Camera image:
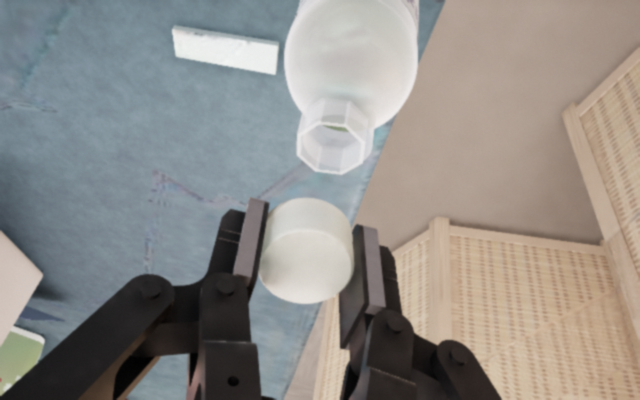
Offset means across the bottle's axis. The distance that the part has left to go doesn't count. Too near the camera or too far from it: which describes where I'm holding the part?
Too far from it.

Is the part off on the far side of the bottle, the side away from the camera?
Yes

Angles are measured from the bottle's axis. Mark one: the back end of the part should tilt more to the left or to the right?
left

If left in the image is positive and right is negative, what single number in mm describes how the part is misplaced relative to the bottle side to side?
+3 mm

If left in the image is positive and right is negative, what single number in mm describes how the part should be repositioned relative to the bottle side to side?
-3 mm

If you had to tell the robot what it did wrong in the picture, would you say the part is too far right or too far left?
I'd say it's too far left.

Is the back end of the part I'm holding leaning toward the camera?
Yes.

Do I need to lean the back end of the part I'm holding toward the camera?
No.
